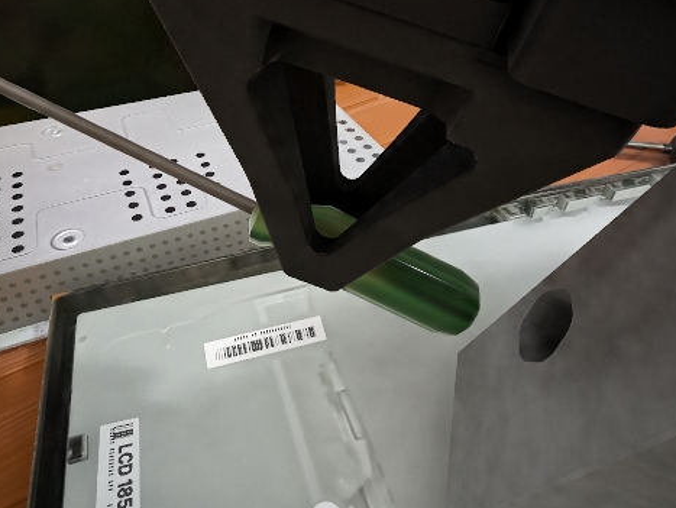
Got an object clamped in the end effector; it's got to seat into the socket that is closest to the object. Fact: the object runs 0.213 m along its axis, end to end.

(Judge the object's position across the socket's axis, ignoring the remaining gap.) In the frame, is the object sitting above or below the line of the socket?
Below
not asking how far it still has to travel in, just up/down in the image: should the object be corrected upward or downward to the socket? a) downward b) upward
b
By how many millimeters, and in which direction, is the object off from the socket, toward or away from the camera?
1.1 mm away from the camera
